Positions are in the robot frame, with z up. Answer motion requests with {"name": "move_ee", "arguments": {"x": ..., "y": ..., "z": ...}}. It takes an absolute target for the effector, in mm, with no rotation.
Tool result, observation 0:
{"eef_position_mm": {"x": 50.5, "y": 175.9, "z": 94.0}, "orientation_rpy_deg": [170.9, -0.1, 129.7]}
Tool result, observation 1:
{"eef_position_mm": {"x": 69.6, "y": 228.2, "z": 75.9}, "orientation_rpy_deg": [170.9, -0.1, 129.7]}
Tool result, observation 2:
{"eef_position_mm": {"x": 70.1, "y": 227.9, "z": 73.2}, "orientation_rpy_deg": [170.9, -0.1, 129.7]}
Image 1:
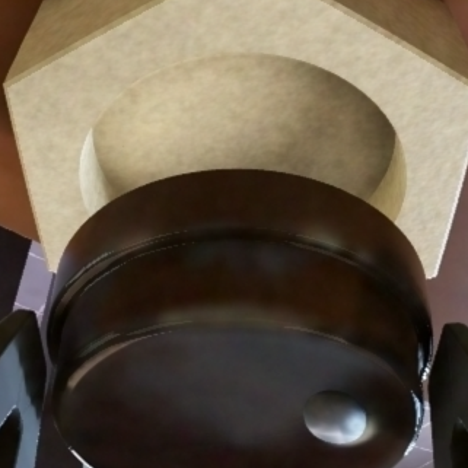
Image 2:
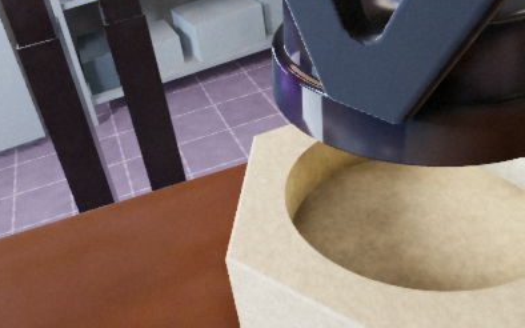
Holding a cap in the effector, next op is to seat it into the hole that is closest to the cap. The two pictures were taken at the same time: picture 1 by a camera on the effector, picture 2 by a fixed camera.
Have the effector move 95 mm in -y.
{"name": "move_ee", "arguments": {"x": 70.1, "y": 132.9, "z": 73.2}}

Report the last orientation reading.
[170.9, -0.1, 129.7]
